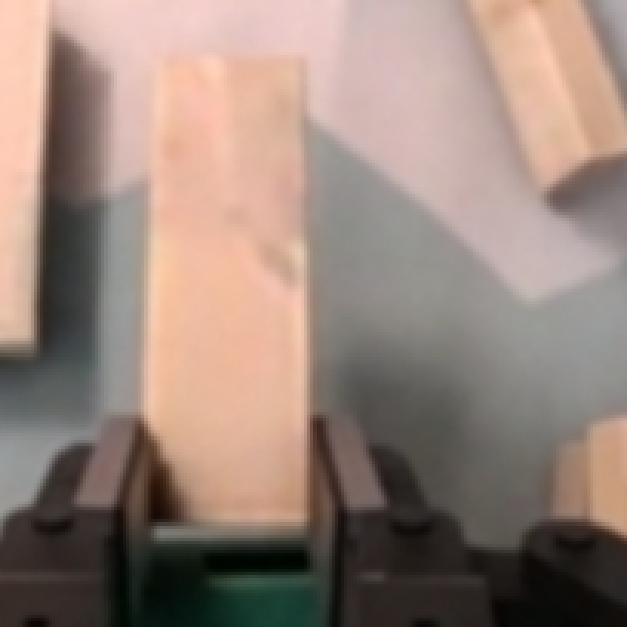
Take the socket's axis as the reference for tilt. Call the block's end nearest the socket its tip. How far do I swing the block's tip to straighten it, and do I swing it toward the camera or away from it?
11°, away from the camera

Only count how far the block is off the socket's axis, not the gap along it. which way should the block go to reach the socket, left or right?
right

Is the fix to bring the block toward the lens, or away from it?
Away from the lens, 4 mm.

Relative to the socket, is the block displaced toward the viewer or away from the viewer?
Toward the viewer

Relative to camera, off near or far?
Near
